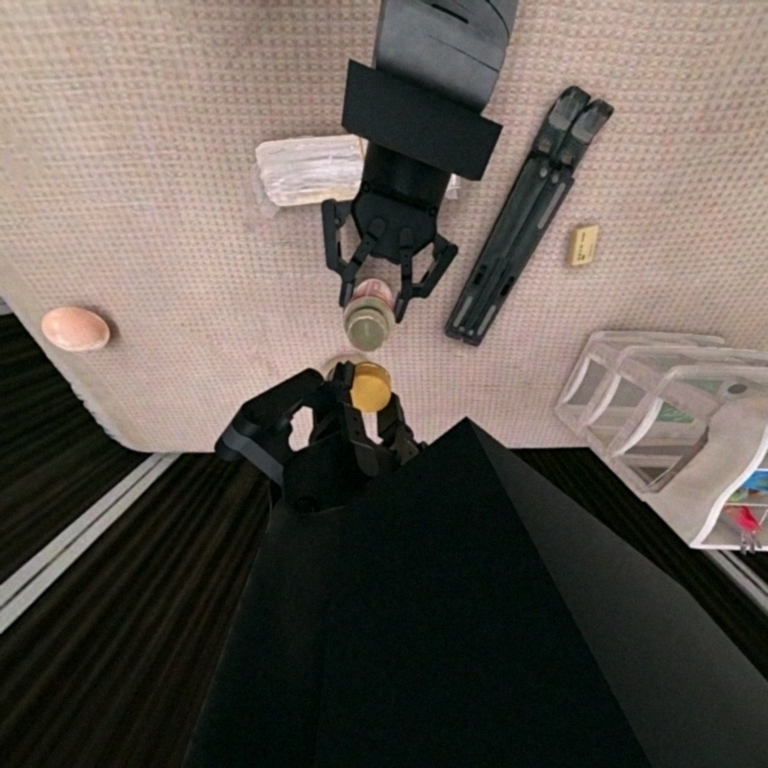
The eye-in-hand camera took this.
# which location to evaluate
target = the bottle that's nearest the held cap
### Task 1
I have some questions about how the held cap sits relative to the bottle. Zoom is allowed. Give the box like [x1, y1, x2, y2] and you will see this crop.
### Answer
[290, 310, 430, 450]
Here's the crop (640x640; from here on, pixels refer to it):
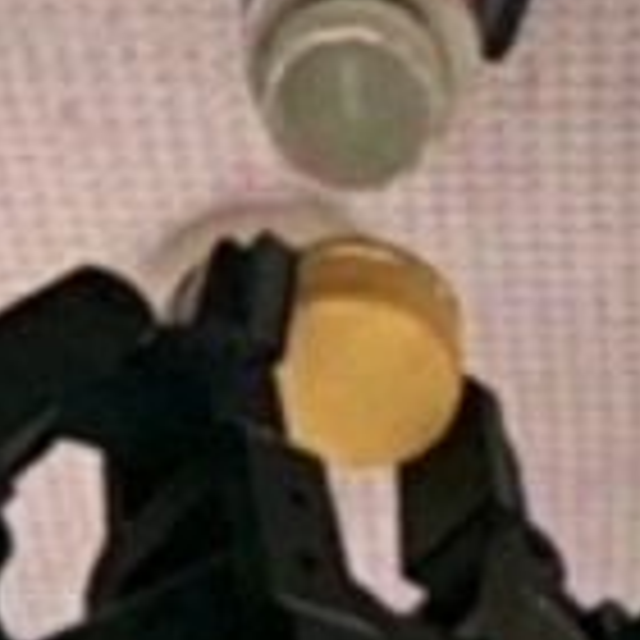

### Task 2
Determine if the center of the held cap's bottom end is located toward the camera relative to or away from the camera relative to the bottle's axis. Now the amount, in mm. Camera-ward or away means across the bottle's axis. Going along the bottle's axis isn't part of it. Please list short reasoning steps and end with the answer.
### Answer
Leading end at (355, 329), bottle at (349, 117)
Gap along the axis ≈ 28.2 mm
Pushed straight on, it lands at (364, 261)
Its miss has a component of 138.9 px away from the camera
Scale that way ≈ 4.63 px/mm
Offset = 138.9 / 4.63 = 30.0 mm
Answer: away, 30.0 mm

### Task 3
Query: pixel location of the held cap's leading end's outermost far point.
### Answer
(342, 410)

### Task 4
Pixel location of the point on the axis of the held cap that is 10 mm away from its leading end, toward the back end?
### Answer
(351, 362)

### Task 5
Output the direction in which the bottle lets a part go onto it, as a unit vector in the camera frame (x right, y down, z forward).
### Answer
[0.01, -0.51, 0.86]

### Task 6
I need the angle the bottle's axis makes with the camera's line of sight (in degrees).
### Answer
20°

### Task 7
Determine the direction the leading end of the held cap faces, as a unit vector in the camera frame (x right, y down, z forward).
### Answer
[0.03, -0.59, 0.80]

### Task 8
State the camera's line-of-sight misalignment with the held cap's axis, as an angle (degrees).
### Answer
36°

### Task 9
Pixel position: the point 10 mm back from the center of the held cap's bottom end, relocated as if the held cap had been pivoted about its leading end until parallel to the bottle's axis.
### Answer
(352, 358)

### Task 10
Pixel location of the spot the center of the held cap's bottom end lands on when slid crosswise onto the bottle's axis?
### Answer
(338, 173)
